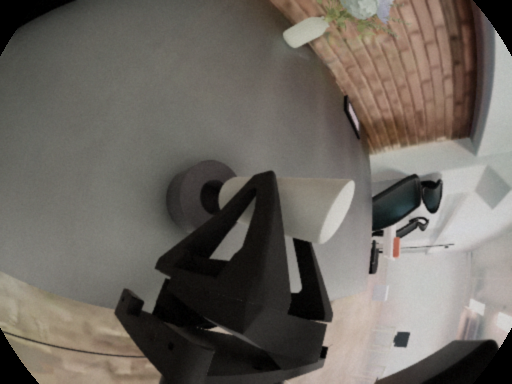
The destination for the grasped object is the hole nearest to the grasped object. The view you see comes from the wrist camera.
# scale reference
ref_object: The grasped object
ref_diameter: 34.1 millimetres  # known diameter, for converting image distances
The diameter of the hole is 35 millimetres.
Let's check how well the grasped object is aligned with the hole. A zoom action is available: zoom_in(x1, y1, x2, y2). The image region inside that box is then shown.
zoom_in(160, 30, 440, 310)
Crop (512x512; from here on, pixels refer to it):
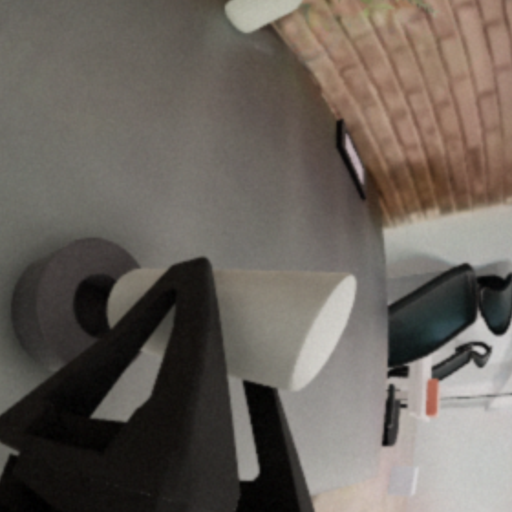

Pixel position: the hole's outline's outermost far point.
(127, 302)

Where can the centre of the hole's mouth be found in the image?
(101, 306)

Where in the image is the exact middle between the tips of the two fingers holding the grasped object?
(218, 295)

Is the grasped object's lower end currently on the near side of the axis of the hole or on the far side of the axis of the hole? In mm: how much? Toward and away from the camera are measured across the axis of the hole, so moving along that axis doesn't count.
10 mm to the near side

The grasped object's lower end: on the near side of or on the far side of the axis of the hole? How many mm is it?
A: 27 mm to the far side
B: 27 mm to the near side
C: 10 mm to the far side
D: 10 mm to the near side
D

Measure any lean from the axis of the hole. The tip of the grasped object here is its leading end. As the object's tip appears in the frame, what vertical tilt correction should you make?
Tip tilted down

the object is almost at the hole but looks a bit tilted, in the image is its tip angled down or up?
its tip is angled up.

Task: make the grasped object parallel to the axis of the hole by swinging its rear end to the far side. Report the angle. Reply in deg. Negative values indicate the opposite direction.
+4

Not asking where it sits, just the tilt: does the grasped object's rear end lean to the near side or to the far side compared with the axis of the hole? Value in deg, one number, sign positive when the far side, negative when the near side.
-4

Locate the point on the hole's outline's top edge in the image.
(97, 273)

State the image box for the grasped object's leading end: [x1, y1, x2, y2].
[105, 268, 169, 348]

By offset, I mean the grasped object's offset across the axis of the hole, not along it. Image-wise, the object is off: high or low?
Low

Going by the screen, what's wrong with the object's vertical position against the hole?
It's low

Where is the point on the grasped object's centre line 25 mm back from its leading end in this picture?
(179, 314)

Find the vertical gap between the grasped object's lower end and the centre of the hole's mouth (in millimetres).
43

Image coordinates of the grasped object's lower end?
(139, 308)

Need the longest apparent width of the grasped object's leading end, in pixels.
80

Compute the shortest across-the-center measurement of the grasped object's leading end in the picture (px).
63

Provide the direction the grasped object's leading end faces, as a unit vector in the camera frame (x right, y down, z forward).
[-0.67, -0.06, 0.74]
